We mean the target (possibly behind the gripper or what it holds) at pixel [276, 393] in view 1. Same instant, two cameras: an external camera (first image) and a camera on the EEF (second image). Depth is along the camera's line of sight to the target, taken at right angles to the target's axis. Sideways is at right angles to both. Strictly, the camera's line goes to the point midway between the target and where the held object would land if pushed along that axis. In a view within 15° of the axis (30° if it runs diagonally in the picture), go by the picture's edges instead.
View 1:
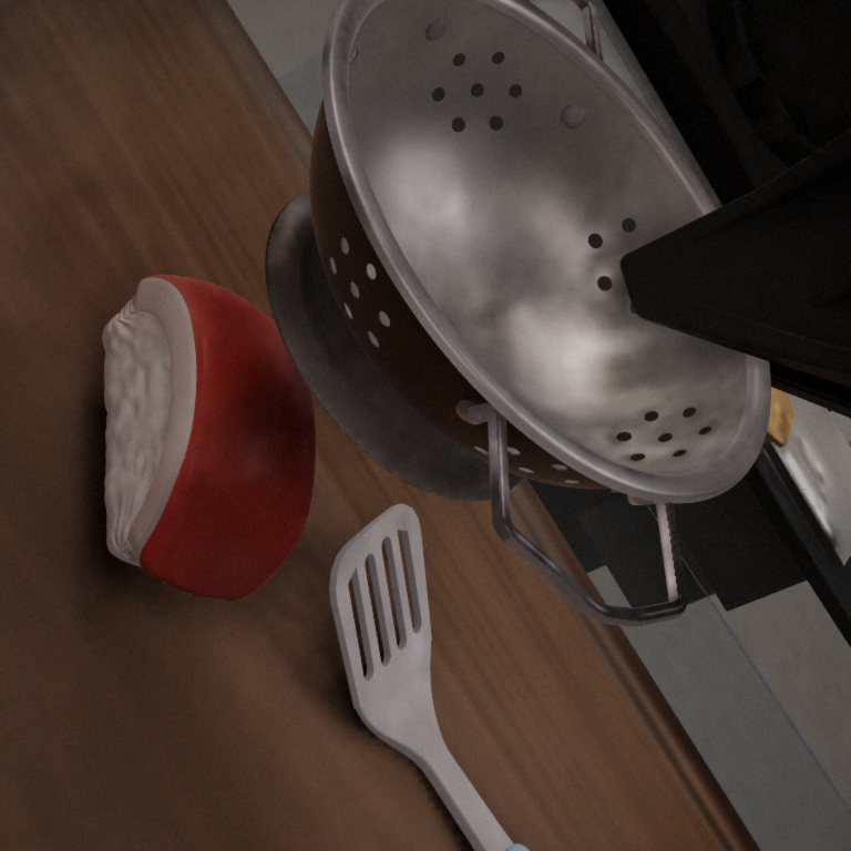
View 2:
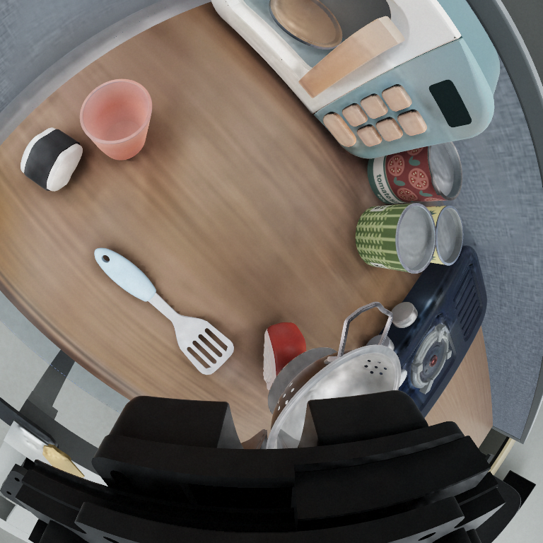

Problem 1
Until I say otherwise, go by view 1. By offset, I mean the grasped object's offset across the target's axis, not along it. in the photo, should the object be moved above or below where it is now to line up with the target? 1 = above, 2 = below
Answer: 1
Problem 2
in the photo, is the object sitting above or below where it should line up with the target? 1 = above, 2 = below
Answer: 2
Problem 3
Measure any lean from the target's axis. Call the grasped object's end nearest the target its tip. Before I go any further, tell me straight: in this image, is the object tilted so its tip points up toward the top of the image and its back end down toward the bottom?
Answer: No
